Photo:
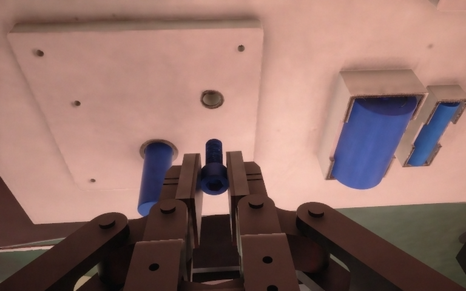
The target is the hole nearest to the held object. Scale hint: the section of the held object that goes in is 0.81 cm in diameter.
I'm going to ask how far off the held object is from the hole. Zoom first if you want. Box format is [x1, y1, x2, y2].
[120, 50, 290, 220]
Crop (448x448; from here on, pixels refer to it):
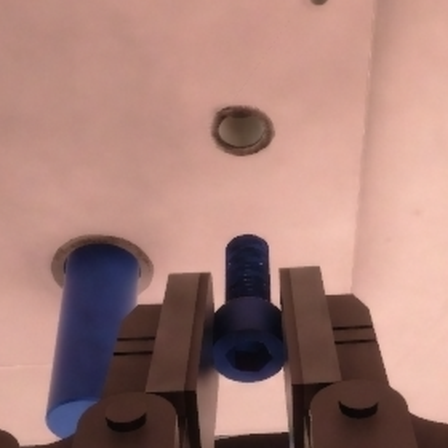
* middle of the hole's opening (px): (241, 131)
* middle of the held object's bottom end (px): (247, 249)
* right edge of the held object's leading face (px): (269, 248)
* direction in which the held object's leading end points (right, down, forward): [-0.05, -0.63, 0.78]
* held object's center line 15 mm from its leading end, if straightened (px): (250, 310)
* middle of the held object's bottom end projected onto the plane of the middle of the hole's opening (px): (243, 168)
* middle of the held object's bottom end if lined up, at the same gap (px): (245, 212)
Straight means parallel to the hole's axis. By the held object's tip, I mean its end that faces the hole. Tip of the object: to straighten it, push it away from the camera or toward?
Toward
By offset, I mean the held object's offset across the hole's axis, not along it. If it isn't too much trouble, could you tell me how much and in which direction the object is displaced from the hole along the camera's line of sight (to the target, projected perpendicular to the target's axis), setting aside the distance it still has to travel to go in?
9.5 mm away from the camera
